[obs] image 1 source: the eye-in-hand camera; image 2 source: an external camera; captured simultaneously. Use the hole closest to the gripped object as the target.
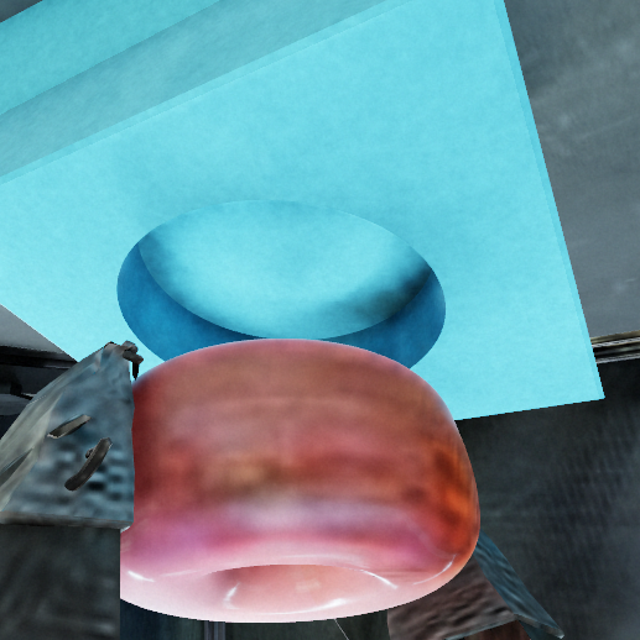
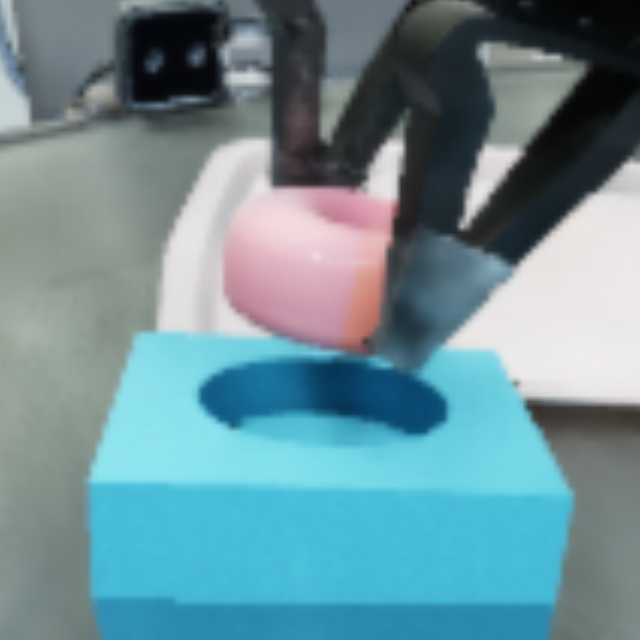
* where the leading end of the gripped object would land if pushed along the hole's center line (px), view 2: x=326, y=398
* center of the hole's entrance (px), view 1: x=278, y=318
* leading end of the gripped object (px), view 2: x=335, y=319
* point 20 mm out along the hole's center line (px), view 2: x=331, y=318
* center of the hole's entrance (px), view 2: x=323, y=397
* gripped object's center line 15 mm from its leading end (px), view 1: x=277, y=507

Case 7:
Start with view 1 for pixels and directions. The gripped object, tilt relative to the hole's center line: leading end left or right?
left
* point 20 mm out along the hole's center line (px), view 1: x=269, y=415
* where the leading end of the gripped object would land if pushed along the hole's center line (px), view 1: x=282, y=319
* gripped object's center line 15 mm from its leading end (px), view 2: x=348, y=259

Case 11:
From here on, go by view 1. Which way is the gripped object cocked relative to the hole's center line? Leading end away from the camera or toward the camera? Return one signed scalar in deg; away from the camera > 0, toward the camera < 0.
0.0
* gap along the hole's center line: 20.0 mm
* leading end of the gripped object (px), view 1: x=274, y=415
